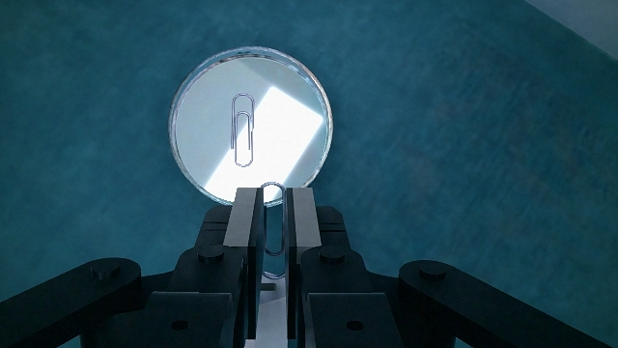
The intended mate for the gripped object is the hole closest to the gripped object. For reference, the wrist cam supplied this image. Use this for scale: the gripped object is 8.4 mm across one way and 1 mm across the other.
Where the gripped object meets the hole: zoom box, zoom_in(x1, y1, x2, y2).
zoom_in(200, 170, 340, 310)
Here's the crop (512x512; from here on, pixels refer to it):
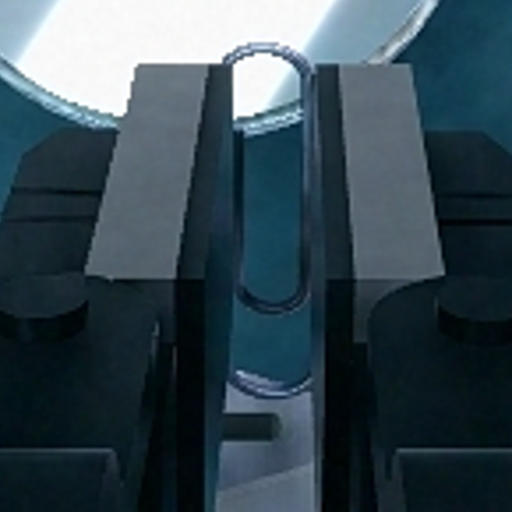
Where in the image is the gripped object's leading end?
(269,398)
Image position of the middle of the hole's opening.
(203,426)
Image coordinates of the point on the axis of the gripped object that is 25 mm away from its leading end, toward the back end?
(271,88)
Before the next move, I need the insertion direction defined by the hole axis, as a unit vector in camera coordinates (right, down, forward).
[-0.03, 0.94, 0.33]
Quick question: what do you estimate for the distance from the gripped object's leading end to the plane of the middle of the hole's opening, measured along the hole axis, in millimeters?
1 mm
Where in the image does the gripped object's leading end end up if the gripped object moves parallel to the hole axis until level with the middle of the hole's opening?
(269,414)
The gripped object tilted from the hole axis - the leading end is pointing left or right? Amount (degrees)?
Right, 0.2°
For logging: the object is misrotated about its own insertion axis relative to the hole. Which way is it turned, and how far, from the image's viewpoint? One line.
clockwise 6.8 degrees
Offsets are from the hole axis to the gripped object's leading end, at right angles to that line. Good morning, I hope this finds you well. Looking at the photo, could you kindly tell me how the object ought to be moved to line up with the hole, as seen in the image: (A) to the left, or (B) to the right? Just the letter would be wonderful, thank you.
A
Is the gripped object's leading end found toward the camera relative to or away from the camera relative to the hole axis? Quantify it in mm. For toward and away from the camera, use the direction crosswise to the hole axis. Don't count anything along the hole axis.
Away, 2 mm
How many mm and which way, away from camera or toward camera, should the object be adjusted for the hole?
2 mm toward the camera.
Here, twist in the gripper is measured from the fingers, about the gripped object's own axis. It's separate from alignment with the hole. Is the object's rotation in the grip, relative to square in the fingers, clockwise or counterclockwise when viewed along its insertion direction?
Clockwise
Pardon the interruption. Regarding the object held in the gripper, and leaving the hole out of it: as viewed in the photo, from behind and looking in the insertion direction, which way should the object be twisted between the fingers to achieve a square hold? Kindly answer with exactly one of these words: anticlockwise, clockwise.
anticlockwise
